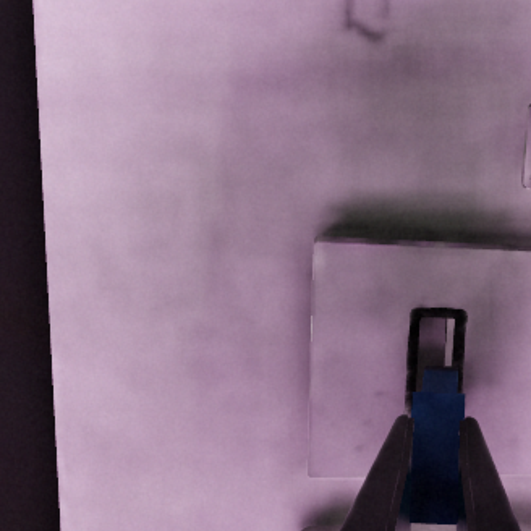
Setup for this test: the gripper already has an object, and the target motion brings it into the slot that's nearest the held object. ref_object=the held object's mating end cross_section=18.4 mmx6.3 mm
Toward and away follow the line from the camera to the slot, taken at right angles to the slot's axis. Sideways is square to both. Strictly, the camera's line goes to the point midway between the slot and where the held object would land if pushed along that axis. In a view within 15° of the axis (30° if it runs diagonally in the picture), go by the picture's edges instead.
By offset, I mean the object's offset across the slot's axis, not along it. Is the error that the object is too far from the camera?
Yes
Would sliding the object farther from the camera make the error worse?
Yes
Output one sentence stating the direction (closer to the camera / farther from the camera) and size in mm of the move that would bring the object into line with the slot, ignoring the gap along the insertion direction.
Move it 5.0 mm closer to the camera.
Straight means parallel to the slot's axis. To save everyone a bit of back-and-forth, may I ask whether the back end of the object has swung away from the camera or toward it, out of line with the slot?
Away
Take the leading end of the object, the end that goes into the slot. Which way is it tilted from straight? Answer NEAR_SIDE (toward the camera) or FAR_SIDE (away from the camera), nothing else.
NEAR_SIDE
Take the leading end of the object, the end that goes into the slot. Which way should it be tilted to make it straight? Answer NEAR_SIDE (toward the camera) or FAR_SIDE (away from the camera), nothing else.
FAR_SIDE
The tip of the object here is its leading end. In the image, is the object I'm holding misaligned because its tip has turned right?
Yes
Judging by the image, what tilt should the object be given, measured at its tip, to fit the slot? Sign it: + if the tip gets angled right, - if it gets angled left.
-16°
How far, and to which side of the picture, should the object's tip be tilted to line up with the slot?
16° to the left
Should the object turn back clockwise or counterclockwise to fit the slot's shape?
clockwise
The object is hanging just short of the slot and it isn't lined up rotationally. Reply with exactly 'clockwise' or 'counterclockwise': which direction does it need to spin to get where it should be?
clockwise
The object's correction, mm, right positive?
2.9 mm
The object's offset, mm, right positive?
-2.9 mm
